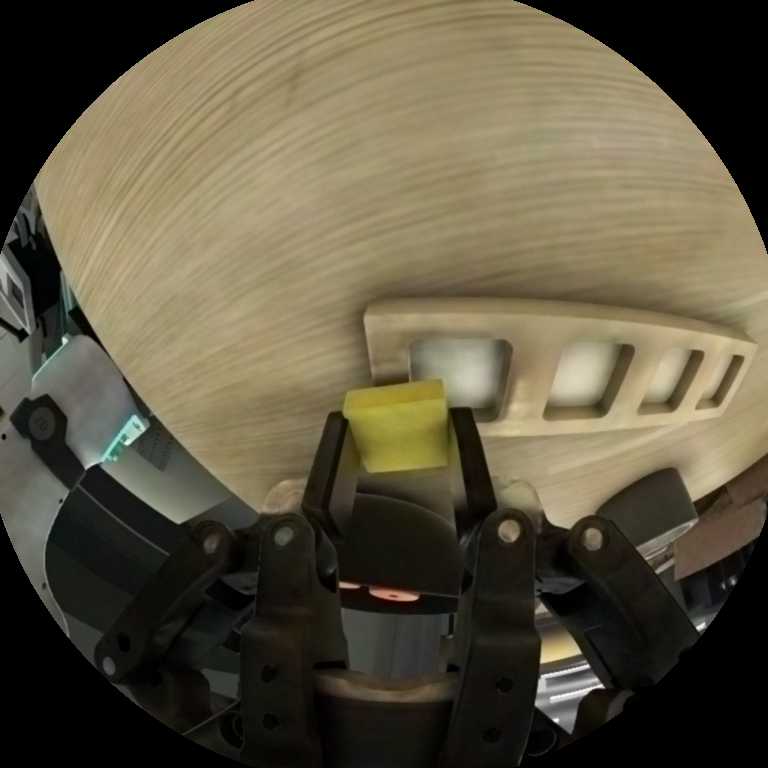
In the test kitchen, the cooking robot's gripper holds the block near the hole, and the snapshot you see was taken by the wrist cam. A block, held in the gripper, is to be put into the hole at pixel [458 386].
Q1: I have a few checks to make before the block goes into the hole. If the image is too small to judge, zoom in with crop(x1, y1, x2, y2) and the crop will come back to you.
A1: crop(220, 200, 580, 560)
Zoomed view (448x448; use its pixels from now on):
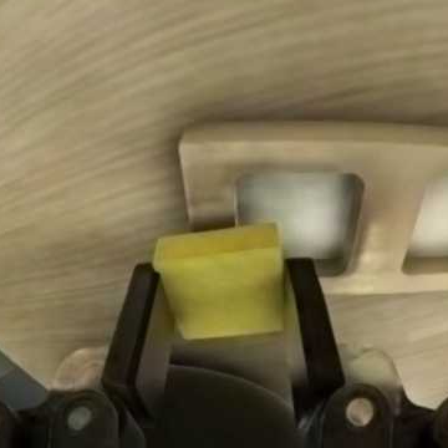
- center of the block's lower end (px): (226, 272)
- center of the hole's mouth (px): (297, 232)
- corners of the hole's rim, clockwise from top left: (232, 173), (367, 174), (345, 277), (237, 278)
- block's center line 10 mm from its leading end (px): (226, 299)
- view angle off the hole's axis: 39°
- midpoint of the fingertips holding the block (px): (226, 283)
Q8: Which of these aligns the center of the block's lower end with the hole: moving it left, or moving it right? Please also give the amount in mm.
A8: 19.5 mm right
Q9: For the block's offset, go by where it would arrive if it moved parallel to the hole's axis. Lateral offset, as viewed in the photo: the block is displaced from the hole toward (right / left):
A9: Left
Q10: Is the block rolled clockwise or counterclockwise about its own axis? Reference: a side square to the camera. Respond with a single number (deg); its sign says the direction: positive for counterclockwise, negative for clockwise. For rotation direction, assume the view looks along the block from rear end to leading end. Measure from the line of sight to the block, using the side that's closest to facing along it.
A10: 10
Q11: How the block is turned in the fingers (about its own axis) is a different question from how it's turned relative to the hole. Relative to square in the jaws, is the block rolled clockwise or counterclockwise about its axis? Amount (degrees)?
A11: 6° counterclockwise
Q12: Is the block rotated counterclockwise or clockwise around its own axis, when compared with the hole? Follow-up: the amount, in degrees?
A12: 6° counterclockwise
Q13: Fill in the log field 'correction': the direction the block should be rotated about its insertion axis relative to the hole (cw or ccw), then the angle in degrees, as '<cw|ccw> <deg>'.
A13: cw 6
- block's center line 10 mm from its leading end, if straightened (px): (223, 300)
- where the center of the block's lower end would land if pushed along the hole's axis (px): (227, 256)
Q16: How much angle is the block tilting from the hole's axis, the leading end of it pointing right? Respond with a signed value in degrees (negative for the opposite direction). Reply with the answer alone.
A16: -4
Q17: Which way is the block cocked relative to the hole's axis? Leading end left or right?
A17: left
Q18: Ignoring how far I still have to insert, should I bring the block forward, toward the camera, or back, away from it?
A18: I should bring it forward.
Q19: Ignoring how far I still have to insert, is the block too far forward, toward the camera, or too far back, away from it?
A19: It's too far back.
